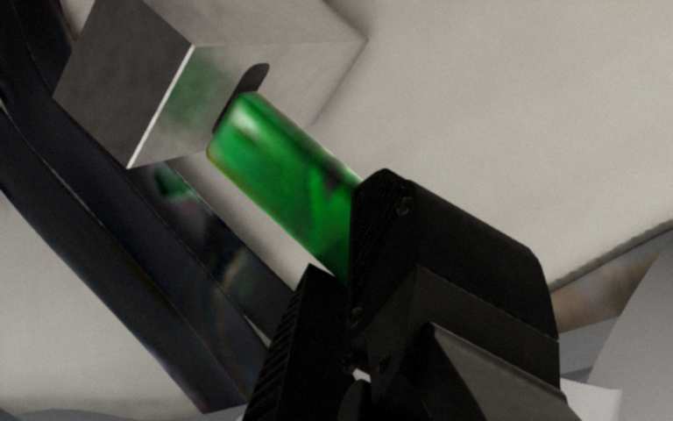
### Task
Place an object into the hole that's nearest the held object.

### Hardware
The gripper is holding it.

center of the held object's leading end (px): [227, 120]
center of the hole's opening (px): [240, 99]
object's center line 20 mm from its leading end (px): [279, 168]
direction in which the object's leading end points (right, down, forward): [-0.72, -0.65, 0.25]
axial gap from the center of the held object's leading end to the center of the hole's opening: 1.7 mm
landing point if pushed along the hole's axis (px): [222, 116]

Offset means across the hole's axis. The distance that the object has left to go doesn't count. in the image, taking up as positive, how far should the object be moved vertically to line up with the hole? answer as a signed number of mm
+6.6 mm

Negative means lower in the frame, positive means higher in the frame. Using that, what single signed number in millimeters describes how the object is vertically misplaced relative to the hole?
-6.6 mm

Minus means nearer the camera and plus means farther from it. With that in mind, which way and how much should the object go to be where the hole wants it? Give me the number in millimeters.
+1.6 mm

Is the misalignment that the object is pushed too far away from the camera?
No

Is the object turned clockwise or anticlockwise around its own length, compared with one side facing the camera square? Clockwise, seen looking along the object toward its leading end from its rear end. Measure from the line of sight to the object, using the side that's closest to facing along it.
anticlockwise

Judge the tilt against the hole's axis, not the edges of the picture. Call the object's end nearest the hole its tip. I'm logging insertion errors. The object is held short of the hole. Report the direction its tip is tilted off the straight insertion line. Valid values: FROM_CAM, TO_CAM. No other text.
FROM_CAM

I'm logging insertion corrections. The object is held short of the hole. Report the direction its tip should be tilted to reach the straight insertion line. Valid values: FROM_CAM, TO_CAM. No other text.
TO_CAM

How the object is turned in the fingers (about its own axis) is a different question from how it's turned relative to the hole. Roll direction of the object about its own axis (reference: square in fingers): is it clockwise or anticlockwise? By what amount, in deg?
1° clockwise
